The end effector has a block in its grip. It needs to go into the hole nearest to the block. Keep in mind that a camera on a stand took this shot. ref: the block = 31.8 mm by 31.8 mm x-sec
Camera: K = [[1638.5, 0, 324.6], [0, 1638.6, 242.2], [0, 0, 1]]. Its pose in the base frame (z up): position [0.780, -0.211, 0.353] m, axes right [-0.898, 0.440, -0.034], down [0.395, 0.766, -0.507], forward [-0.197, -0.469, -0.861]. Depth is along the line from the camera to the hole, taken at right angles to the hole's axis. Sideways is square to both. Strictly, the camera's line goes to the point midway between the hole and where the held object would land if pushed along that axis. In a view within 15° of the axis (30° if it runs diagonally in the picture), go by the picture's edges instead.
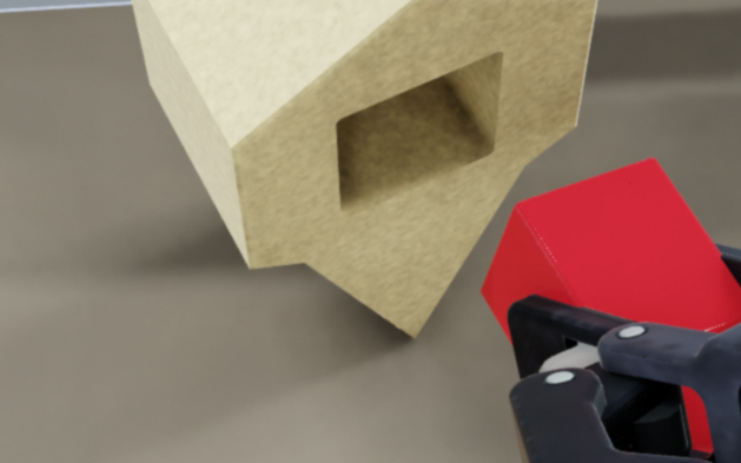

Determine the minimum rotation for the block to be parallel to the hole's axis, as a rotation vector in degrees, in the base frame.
[1, 0, 1]
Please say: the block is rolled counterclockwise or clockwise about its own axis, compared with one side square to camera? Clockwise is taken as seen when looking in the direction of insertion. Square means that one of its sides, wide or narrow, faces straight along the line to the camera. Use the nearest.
clockwise
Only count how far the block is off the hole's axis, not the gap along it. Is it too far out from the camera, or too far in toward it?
Too far out from the camera, 13.6 mm.
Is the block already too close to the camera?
No
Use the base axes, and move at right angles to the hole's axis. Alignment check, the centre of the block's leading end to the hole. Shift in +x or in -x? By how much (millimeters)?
+x, 18.3 mm
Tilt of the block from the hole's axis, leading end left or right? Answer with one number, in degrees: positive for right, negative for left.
+1
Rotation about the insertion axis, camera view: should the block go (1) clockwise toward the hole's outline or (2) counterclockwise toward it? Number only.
2
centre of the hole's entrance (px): [419, 137]
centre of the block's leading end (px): [565, 225]
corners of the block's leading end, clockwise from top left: [514, 202], [656, 154], [610, 246], [478, 293]
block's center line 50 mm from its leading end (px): [702, 439]
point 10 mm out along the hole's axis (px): [443, 175]
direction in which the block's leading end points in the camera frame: [-0.43, -0.78, 0.45]
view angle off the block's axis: 67°
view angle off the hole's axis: 61°
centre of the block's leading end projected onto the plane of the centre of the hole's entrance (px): [498, 125]
